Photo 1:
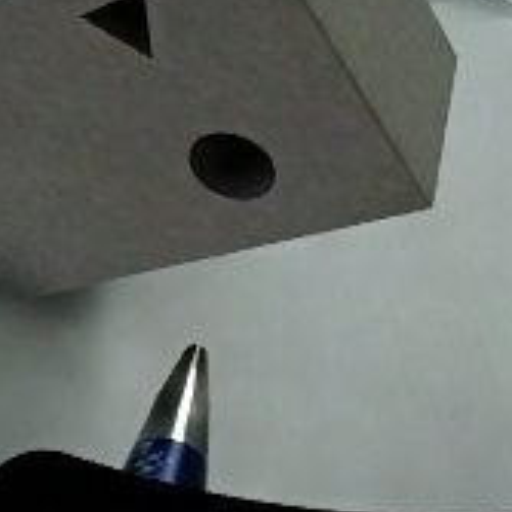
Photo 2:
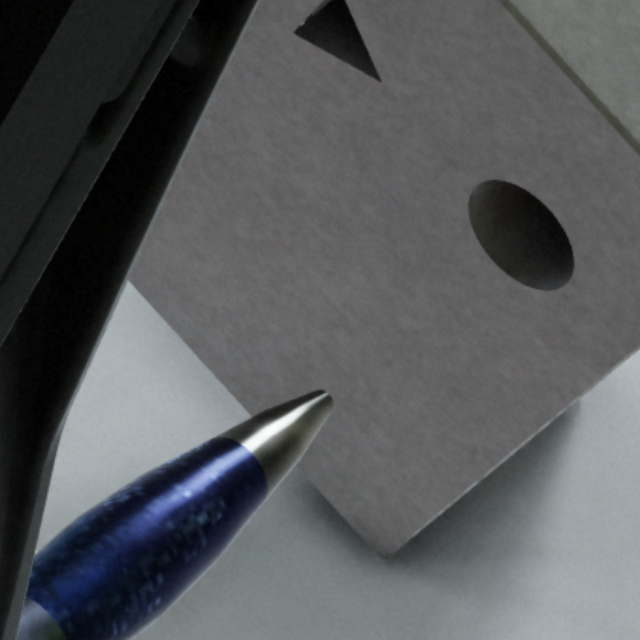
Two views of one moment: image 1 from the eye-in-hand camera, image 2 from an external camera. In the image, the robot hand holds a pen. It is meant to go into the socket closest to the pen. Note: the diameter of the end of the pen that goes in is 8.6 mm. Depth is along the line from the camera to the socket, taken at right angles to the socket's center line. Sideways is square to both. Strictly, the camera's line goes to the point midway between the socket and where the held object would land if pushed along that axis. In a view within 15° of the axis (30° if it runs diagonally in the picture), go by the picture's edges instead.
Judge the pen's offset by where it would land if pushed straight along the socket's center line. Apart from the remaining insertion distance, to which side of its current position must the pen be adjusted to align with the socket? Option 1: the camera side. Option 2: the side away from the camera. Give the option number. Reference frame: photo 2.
2

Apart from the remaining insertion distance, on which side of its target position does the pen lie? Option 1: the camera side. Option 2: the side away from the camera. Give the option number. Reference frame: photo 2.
1

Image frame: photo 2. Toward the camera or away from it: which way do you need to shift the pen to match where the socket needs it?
Away

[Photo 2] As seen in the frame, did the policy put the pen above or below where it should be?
Above

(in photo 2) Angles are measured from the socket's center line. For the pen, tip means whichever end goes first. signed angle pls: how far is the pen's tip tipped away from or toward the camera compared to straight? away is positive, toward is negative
+10°

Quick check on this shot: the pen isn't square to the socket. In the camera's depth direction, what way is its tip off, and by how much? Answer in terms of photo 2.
Away from the camera, 10°

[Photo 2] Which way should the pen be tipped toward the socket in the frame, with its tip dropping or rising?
rising

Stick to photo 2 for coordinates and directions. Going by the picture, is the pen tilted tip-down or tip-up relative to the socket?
tip-down

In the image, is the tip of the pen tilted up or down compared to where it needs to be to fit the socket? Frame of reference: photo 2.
down
